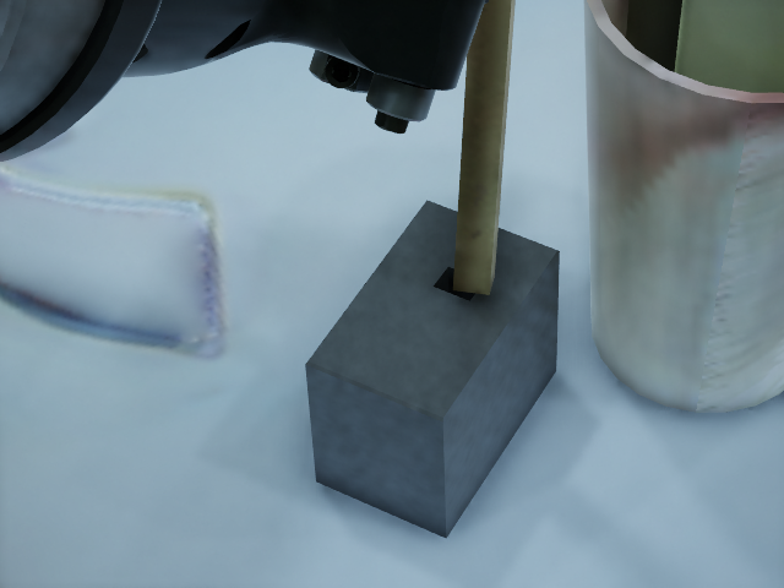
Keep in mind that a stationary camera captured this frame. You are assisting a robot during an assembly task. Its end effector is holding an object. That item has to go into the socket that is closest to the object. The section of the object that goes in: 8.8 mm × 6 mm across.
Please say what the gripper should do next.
Swing the object's rear end 3 degrees left and 4 degrees closer to the camera, pivoting on its lower end. Turn it 19 degrees clockwise, as seen from its rear end. Shift the object 3.4 mm left and 2.0 mm farther from the camera. Then guide it straight in.
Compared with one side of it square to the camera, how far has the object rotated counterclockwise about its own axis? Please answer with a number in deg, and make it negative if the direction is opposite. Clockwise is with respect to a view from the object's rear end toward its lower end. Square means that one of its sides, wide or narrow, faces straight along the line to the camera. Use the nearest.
-7
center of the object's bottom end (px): [473, 284]
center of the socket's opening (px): [458, 283]
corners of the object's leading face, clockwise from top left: [457, 272], [494, 277], [490, 295], [453, 290]
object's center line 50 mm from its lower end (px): [484, 120]
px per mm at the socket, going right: 4.3
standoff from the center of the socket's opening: 2.1 mm
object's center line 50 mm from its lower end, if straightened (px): [471, 131]
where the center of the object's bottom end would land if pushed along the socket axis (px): [473, 290]
